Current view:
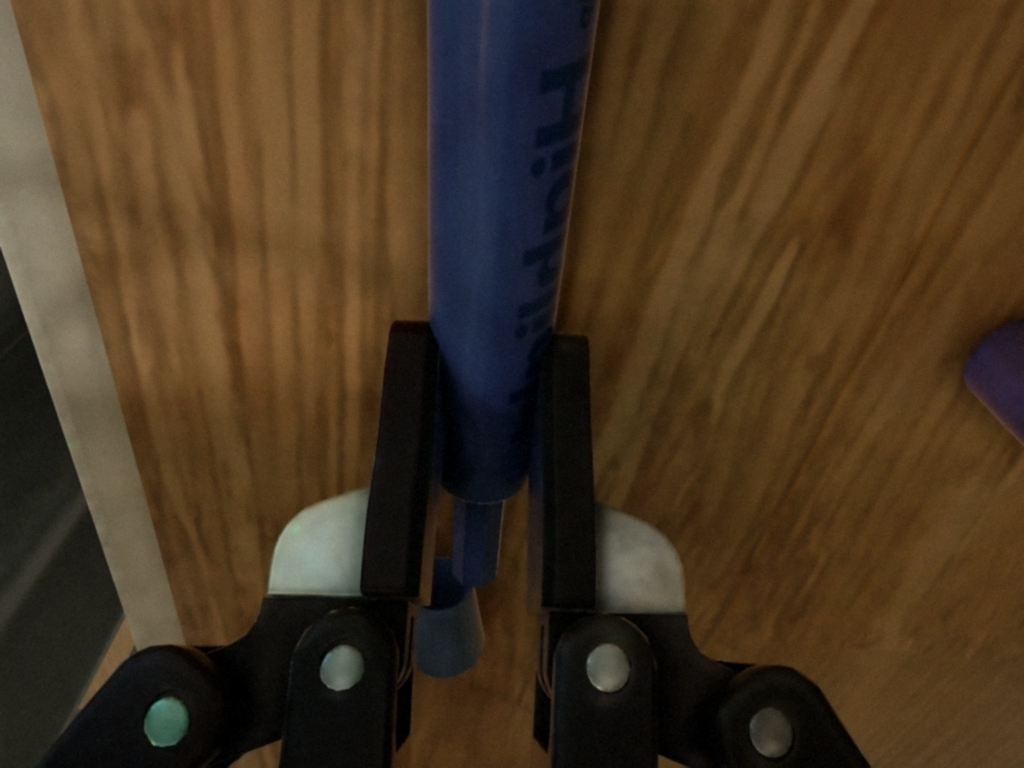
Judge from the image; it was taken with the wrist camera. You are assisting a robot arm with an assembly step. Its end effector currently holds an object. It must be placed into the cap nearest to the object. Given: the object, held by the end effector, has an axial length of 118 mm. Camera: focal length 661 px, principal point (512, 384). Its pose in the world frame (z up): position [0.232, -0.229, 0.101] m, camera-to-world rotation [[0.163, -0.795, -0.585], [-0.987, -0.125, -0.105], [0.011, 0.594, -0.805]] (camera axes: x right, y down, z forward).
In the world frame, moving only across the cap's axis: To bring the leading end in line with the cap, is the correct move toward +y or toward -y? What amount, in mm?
8.7 mm +y
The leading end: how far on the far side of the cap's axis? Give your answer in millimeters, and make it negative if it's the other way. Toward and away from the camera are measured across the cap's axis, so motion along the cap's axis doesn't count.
-10.5
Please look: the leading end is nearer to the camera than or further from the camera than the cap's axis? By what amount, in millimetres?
10.5 mm nearer
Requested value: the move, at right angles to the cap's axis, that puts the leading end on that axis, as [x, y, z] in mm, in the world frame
[-1.4, 8.7, -9.5]
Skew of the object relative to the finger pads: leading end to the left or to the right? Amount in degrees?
1 deg left
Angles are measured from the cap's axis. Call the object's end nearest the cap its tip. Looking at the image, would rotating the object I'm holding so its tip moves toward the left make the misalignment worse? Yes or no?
Yes
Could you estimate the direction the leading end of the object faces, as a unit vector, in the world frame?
[-1.00, -0.09, -0.01]
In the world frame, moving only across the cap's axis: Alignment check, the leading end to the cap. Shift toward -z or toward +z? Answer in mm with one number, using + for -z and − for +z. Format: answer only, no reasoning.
9.5
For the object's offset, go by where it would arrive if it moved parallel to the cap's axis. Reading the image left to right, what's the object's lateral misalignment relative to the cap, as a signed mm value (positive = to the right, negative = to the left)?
+7.5 mm
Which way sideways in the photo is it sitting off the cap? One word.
right
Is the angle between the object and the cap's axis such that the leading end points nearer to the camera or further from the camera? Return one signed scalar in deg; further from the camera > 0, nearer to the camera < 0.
1
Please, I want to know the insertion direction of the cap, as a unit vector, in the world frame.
[-0.99, -0.17, -0.01]
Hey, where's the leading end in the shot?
(475, 568)
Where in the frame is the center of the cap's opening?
(439, 583)
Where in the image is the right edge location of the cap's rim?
(470, 580)
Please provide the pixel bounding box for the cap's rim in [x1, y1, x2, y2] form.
[408, 559, 469, 609]
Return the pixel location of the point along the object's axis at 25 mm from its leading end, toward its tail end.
(481, 475)
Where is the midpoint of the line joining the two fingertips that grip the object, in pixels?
(489, 353)
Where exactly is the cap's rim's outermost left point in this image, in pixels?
(408, 587)
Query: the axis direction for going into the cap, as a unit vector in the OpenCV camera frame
[0.00, 0.80, 0.60]
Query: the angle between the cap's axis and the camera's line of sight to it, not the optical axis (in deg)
37
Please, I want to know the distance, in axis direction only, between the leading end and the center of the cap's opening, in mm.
17.3
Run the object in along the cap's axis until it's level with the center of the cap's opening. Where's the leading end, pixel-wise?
(478, 621)
